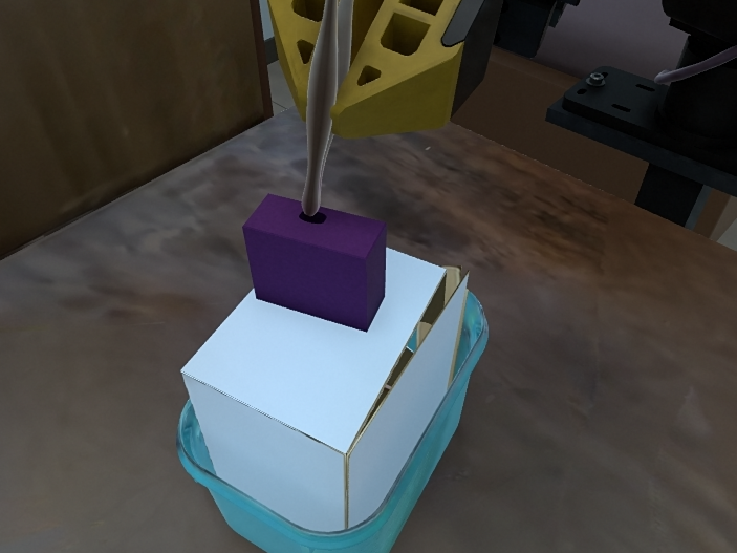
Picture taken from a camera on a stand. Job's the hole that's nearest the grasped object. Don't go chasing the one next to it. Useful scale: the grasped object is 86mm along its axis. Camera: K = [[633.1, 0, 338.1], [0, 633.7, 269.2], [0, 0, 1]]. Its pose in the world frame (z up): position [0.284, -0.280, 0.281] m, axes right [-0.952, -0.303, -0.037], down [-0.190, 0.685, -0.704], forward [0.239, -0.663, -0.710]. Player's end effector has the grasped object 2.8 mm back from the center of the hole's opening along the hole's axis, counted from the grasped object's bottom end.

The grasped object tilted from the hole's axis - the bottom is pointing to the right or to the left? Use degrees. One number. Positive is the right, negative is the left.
-10
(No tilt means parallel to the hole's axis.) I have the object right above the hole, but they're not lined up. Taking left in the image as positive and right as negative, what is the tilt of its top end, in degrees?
-10°
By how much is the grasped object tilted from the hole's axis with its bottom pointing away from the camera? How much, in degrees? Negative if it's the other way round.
5
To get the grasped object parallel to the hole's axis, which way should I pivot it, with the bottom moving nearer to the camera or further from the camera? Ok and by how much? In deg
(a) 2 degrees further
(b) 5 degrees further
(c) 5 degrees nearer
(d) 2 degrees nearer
c
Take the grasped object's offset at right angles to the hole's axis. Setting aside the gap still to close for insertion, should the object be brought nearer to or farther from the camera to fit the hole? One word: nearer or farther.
farther
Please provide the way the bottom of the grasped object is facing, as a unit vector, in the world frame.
[0.19, -0.01, -0.98]
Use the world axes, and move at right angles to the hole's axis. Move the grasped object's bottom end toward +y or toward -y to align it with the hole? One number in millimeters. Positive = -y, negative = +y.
2
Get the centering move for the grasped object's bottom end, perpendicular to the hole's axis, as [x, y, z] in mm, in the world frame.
[-0.5, -1.7, 0.0]
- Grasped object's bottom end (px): (309, 213)
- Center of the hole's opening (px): (312, 216)
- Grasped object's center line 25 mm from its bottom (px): (317, 155)
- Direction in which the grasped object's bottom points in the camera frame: [-0.14, 0.65, 0.75]
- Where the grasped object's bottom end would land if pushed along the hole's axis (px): (309, 219)
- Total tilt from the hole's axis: 11 degrees
